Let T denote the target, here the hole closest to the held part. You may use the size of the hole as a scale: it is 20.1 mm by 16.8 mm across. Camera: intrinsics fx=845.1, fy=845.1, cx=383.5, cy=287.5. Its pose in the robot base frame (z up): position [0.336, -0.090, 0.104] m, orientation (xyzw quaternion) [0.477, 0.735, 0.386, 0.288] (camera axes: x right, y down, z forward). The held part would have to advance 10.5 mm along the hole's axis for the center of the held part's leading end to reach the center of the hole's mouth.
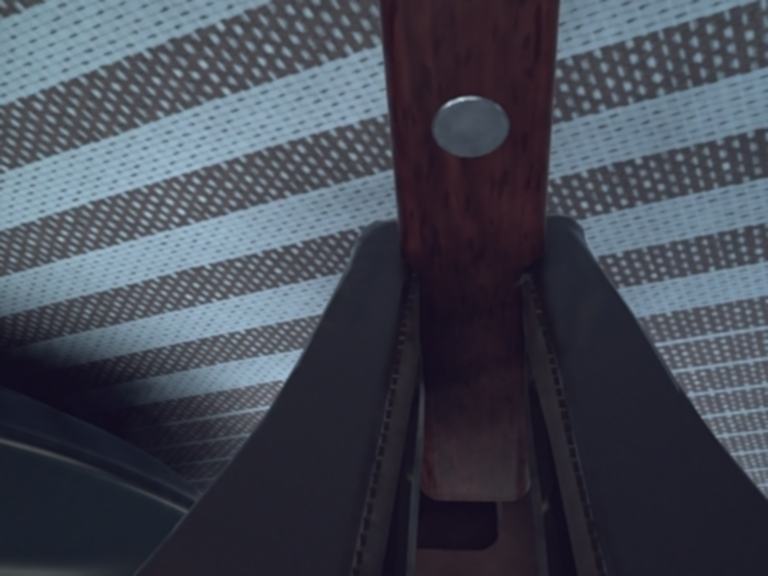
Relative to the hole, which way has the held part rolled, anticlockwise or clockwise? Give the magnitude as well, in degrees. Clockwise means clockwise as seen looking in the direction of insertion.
Anticlockwise, 1 degree
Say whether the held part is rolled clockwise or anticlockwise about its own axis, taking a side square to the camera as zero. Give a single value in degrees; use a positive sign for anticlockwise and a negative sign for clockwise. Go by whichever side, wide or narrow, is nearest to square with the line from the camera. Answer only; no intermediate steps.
0
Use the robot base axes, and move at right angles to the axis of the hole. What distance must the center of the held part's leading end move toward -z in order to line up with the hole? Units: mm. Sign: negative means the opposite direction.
1
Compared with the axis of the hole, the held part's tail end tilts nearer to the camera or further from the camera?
Further
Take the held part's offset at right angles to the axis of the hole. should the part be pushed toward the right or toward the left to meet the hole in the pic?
toward the left
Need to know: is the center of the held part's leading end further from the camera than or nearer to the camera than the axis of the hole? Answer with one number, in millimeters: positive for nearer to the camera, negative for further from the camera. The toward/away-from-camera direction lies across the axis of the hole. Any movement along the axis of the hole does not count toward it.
1
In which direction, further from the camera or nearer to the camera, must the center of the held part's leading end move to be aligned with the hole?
Further
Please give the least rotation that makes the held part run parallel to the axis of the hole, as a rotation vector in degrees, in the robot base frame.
[-4, 7, 0]
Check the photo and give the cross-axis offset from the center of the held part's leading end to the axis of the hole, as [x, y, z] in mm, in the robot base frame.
[2.8, -5.4, -0.5]
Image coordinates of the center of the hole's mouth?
[432, 491]
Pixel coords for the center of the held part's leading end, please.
[474, 470]
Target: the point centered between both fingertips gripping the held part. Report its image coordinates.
[471, 253]
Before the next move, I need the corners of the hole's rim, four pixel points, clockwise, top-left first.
[368, 436], [500, 438], [502, 551], [360, 546]
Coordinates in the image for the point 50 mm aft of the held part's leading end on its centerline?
[471, 201]
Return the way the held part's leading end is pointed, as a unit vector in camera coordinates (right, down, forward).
[0.09, 0.65, 0.76]
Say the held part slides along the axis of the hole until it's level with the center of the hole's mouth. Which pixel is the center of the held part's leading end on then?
[474, 495]
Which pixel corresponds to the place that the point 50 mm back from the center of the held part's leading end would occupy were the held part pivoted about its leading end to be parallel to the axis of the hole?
[475, 260]
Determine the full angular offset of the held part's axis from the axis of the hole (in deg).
8 degrees
